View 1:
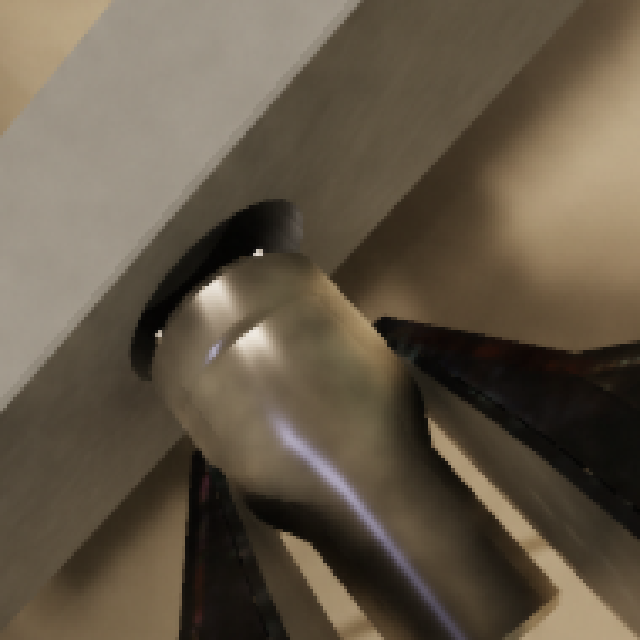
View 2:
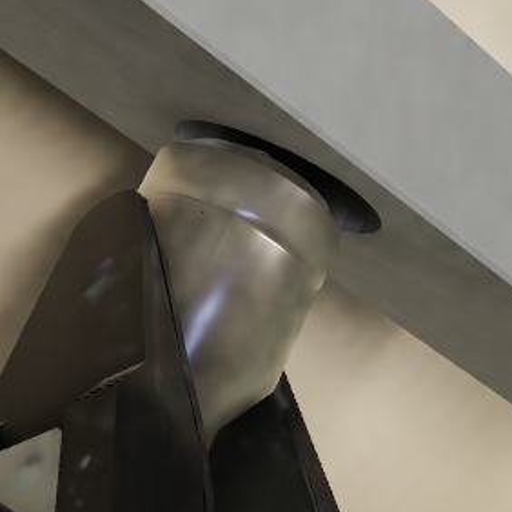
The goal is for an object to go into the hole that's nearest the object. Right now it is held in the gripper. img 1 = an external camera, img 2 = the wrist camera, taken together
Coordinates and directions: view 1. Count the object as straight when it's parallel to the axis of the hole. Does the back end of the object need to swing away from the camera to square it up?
Yes
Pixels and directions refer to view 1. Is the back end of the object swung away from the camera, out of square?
No
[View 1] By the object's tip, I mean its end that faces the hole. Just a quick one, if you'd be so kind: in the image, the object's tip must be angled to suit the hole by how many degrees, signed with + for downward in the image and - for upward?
+6°
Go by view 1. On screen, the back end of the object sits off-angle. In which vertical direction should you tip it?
Up
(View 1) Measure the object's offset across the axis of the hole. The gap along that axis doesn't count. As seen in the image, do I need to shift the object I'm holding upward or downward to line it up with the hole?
upward
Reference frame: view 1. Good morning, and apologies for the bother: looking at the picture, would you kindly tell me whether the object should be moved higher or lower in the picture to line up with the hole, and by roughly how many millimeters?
Higher, by 1 mm
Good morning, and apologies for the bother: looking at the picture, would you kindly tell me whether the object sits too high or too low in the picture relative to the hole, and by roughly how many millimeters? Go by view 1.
Too low, by 1 mm
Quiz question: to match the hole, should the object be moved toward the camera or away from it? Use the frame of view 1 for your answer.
Toward it
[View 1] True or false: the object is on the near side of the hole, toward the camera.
False
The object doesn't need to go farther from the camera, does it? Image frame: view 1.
No, it doesn't.
